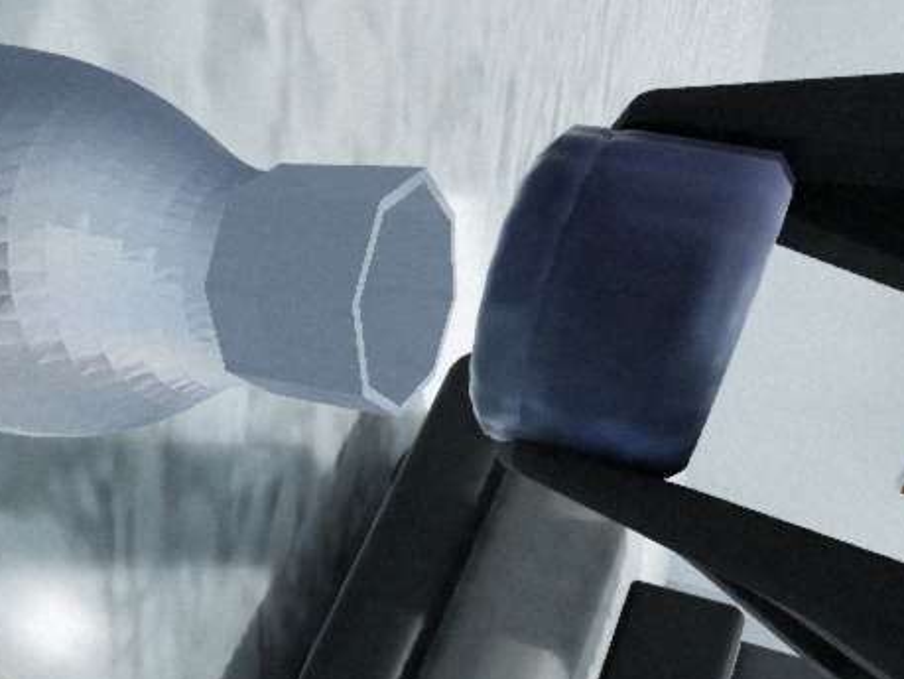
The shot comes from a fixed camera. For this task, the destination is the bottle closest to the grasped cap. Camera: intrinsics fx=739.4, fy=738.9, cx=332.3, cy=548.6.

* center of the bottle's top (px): [411, 300]
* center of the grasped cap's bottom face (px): [518, 290]
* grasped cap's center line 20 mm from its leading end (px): [696, 327]
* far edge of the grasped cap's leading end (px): [546, 293]
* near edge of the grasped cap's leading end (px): [479, 285]
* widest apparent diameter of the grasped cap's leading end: 308 px
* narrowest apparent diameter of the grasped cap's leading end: 67 px
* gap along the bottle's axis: 12.5 mm
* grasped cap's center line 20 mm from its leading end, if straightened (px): [701, 308]
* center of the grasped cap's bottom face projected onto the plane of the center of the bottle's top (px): [421, 280]
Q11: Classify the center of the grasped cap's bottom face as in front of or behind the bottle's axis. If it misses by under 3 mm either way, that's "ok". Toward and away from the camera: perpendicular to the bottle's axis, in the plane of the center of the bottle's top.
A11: ok
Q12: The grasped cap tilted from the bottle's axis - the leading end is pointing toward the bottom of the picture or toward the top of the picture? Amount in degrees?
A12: up, 6 degrees
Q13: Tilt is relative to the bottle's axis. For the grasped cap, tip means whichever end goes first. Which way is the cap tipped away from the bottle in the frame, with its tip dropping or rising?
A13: rising
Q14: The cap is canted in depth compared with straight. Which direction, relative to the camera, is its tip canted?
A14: Toward the camera
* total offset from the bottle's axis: 3.3 mm
